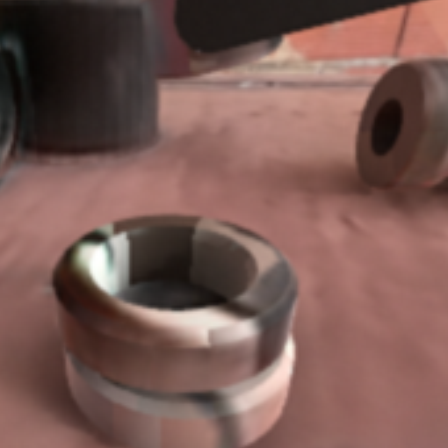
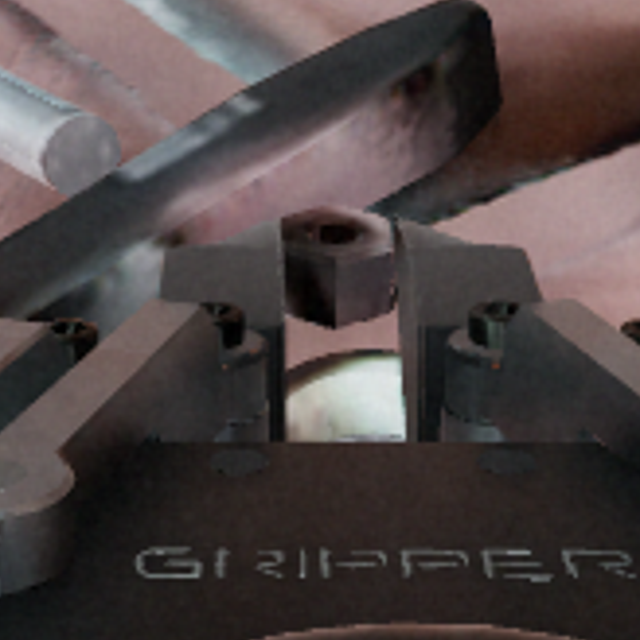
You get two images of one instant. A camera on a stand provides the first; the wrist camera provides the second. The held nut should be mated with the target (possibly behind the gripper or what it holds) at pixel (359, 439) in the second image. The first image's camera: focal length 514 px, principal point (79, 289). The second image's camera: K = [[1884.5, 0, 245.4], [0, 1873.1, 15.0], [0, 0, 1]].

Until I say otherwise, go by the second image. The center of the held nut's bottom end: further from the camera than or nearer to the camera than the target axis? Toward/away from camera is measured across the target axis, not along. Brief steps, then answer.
The second image: bottom at (333, 301), target at (359, 439)
The first image: bottom at (217, 65), target at (171, 262)
Let g be the gap along the axis, d the offset away from the second image's camera, and s the offset to the right in the second image
s ≈ -0.7 mm
In the second image it looks 17.0 mm out along the axis: 0.7 g + 0.71 d = 17.0
In the first image it looks 4.6 mm across the axis (right is positive): -0.99 d - 0.16 s = 4.6
Solving: g = 28.9 mm, d = -4.5 mm
Answer: Nearer
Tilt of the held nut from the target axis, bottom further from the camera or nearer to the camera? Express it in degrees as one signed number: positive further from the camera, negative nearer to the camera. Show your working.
Bottom at (333, 301)
10 mm back along its center line: (333, 229)
If it were straight, that would be at (324, 239)
The difference has a component of 10.0 px further from the camera
At about 5.23 px/mm, that's 10.0 / 5.23 = 1.9 mm
Its tail end leans asin(1.9 / 10) = 11° that way, so its bottom points nearer to the camera
Answer: -11
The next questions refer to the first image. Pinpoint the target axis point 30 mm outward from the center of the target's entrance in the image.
(180, 57)
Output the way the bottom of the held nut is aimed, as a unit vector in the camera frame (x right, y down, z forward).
[0.25, 0.87, 0.42]
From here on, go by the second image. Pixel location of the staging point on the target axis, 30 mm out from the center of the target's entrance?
(334, 269)
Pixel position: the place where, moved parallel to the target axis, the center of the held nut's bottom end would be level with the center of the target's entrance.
(358, 465)
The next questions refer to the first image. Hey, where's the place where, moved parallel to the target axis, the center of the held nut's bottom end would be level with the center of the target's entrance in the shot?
(201, 263)
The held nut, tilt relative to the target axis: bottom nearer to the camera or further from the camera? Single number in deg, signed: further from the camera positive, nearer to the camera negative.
-6
